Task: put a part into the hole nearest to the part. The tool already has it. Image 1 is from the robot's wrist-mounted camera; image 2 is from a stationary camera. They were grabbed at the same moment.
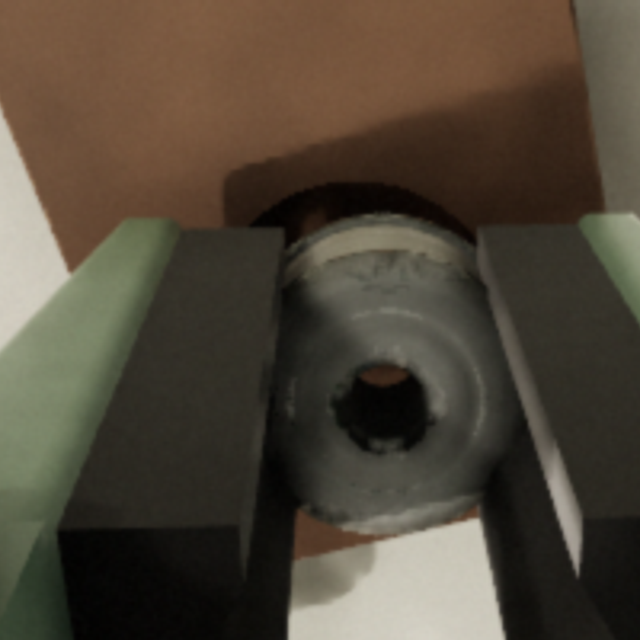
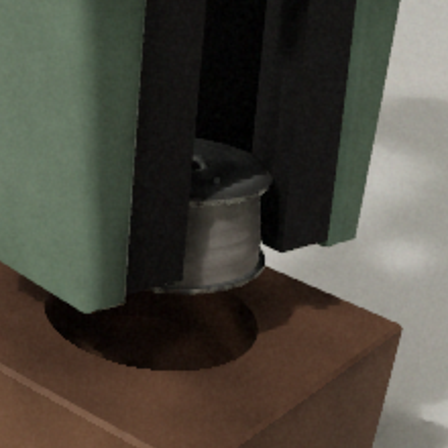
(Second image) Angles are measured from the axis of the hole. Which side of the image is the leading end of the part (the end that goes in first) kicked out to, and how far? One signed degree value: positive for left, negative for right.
-3.7°
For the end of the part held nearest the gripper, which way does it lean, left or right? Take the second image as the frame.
left
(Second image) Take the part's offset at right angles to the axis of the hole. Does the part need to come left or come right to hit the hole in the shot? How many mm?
Left, 0.8 mm
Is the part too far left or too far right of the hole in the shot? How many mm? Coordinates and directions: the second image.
Right, 0.8 mm
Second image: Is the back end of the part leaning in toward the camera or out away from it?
away
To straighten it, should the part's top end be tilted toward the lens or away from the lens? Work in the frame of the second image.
Toward the lens, 3.1 degrees.
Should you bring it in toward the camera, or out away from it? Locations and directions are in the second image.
In toward the camera
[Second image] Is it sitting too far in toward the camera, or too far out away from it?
Too far out away from it
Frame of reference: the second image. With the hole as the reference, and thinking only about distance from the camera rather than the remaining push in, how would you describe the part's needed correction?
Closer to the camera
